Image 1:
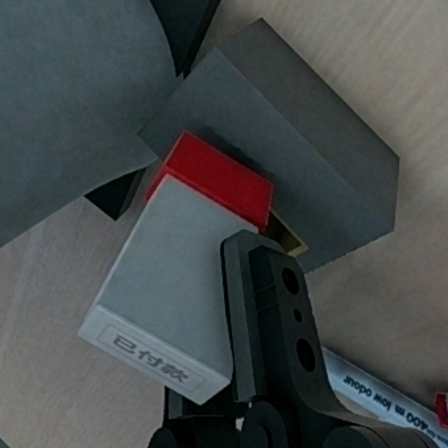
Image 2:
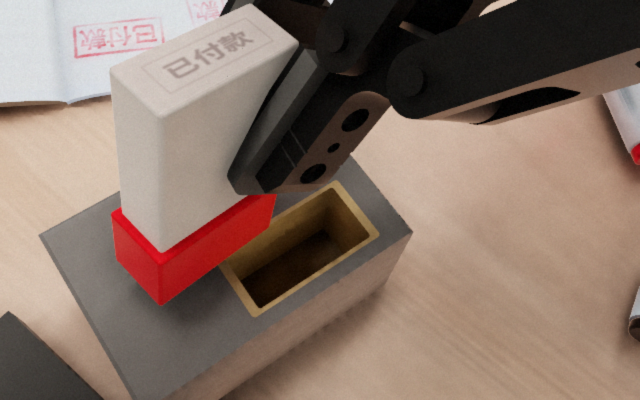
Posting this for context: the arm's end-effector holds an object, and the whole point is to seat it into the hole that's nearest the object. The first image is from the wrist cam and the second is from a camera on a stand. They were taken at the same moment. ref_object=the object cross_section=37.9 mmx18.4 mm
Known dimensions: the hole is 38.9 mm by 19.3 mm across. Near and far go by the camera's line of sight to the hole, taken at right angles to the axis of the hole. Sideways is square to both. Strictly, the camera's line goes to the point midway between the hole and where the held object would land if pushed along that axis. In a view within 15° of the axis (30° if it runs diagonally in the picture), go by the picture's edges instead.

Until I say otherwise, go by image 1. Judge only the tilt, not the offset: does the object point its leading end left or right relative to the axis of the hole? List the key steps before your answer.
Leading end at [217, 172]
50 mm back along its center line: [174, 294]
If it were straight, that would be at [136, 274]
The difference has a component of 42.5 px right
At about 3.86 px/mm, that's 42.5 / 3.86 = 11.0 mm
Its tail end leans asin(11.0 / 50) = 13° that way, so its leading end points left
So: left
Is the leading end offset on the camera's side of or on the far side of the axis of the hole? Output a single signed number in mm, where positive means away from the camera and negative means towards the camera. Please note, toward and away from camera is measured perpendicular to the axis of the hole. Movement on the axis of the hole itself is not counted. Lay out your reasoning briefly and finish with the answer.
Image 1: leading end at [217, 172], hole at [252, 218]
Image 2: leading end at [195, 242], hole at [297, 245]
Let g be the gap along the axis, d the offset away from image 1's camera, and s the offset to the right in image 1
s ≈ -20.8 mm
In image 1 it looks -7.2 mm out along the axis: 0.7 g + 0.71 d + 0.06 s = -7.2
In image 2 it looks -2.6 mm out along the axis: 0.37 g - 0.52 d + 0.77 s = -2.6
Solving: g = 10.3 mm, d = -18.5 mm
So: -18.5
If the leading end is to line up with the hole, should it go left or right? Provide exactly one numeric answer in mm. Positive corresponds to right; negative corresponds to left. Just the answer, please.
20.8
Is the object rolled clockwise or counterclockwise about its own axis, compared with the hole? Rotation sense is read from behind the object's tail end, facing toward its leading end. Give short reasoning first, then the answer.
Across its leading end, its midline runs from [174, 146] to [260, 198]
Matched to the hole, that would run from [178, 141] to [255, 203]
So it's rolled about 9° counterclockwise
So: counterclockwise
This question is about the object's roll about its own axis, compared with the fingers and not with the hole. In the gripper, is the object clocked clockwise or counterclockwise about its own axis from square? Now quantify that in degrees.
16° counterclockwise
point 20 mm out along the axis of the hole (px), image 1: [233, 253]
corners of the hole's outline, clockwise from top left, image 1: [206, 194], [233, 172], [302, 244], [270, 262]
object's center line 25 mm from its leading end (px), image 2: [200, 186]
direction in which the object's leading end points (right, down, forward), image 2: [-0.19, 0.58, 0.79]
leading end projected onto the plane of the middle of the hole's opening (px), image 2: [199, 255]
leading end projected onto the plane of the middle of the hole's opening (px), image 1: [228, 158]
